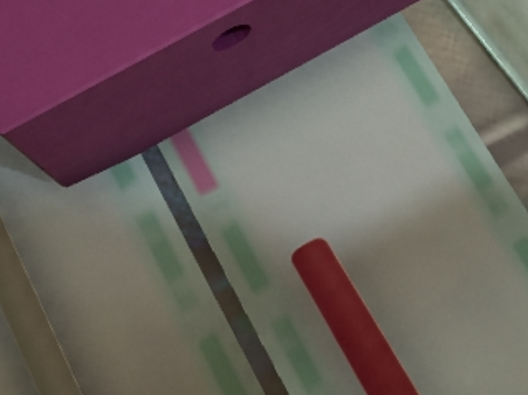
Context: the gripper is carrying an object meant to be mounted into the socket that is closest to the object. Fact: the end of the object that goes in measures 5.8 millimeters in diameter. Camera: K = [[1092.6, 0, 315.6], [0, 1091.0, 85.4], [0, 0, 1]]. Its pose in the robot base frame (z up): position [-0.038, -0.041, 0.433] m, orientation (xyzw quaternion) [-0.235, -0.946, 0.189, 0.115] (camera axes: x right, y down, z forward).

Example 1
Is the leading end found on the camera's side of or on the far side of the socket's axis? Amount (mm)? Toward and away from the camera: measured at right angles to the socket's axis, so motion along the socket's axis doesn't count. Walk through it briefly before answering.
Leading end at (306, 246), socket at (231, 37)
Gap along the axis ≈ 31.8 mm
Pushed straight in, it lands at (196, 51)
Its miss has a component of 4.7 px towards the camera
Scale that way ≈ 2.67 px/mm
Offset = 4.7 / 2.67 = 1.8 mm
Answer: 1.8 mm to the camera's side
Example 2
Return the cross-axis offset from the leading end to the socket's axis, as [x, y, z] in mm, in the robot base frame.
[-5.6, 0.0, -0.3]
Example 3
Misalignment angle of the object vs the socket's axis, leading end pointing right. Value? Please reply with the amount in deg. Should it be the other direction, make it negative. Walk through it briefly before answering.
Leading end at (306, 246)
10 mm back along its center line: (345, 312)
If it were straight, that would be at (343, 313)
The difference has a component of 1.2 px right
At about 7.76 px/mm, that's 1.2 / 7.76 = 0.2 mm
Its rear end leans asin(0.2 / 10) = 1° that way, so its leading end points left
Answer: -1
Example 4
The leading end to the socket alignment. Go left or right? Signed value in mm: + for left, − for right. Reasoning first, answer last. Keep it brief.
Leading end at (306, 246), socket at (231, 37)
Gap along the axis ≈ 31.8 mm
Pushed straight in, it lands at (196, 51)
Its miss has a component of 37.3 px left
Scale that way ≈ 7.06 px/mm
Offset = 37.3 / 7.06 = 5.3 mm
Answer: -5.3
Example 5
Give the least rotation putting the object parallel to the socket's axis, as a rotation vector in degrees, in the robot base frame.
[0, 0, -1]
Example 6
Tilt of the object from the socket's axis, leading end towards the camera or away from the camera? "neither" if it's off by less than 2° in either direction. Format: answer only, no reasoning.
neither
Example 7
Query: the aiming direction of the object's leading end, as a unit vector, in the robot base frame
[0.02, -1.00, 0.00]
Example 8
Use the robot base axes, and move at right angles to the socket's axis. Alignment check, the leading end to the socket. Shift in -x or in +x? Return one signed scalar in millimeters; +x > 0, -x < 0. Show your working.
Move right ≈ 5.3 mm, along [-0.97, 0.00, 0.26]
Move away from the camera ≈ 1.8 mm, along [-0.26, 0.00, -0.97]
x: 5.3 × -0.97 + 1.8 × -0.26 = -5.6 mm
Answer: -5.6
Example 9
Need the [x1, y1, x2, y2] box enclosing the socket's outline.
[211, 24, 251, 50]
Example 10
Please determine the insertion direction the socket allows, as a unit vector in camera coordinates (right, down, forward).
[-0.49, -0.82, 0.30]
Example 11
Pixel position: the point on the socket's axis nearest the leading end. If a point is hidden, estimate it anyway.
(341, 228)
